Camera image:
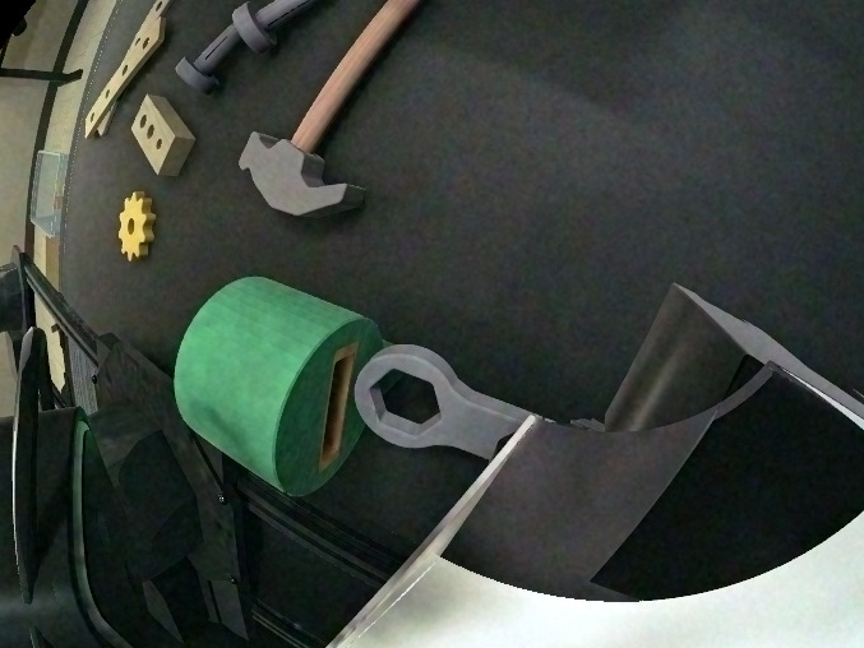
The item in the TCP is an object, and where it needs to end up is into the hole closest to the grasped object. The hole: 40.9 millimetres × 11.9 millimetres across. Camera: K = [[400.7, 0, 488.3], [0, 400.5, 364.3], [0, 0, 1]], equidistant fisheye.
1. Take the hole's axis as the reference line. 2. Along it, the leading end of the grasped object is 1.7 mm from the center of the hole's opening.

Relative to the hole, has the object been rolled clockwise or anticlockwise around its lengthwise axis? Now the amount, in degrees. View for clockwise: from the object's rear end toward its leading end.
Anticlockwise, 7°
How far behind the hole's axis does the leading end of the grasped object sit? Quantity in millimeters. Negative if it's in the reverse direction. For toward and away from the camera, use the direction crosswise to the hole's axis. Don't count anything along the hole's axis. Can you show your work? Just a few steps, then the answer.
Leading end at (359, 380), hole at (336, 410)
Gap along the axis ≈ 1.7 mm
Pushed straight in, it lands at (355, 378)
Its miss has a component of 3.7 px away from the viewer
Scale that way ≈ 1.16 px/mm
Offset = 3.7 / 1.16 = 3.2 mm
Answer: 3.2
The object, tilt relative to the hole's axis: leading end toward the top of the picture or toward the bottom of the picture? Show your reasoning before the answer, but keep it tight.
Leading end at (359, 380)
50 mm back along its center line: (491, 430)
If it were straight, that would be at (489, 436)
The difference has a component of 7.1 px toward the top of the picture
At about 2.93 px/mm, that's 7.1 / 2.93 = 2.4 mm
Its rear end leans asin(2.4 / 50) = 3° that way, so its leading end points toward the bottom of the picture
Answer: Down
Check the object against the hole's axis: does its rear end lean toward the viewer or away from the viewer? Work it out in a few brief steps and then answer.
If it were straight, the object would be seen about 67° from end-on
It's seen about 76° from end-on
Its rear end leans 76 - 67 = 9° away from the viewer, so its leading end points toward the viewer
Answer: Away
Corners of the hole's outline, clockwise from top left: (335, 362), (355, 352), (338, 449), (321, 464)
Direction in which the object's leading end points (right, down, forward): [-0.94, -0.35, -0.04]
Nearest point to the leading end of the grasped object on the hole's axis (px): (340, 412)
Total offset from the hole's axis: 13.5 mm
